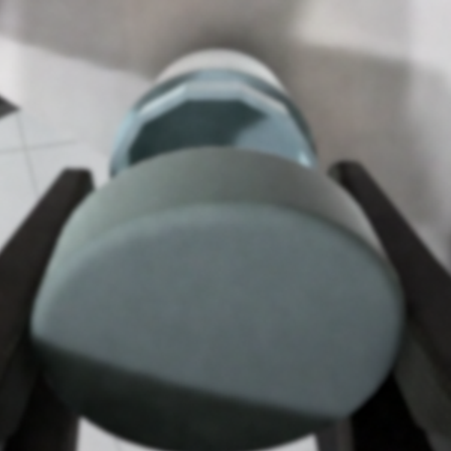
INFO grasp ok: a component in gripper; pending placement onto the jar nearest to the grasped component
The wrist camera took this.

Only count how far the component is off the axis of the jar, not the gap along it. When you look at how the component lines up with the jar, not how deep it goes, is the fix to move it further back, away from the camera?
No

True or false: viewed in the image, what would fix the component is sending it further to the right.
False

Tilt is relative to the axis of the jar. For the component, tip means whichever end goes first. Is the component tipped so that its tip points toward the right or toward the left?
Its tip points toward the left.

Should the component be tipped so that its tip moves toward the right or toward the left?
Its tip should move toward the right.

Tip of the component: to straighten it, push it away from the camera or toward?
Away

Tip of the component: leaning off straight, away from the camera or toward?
Toward
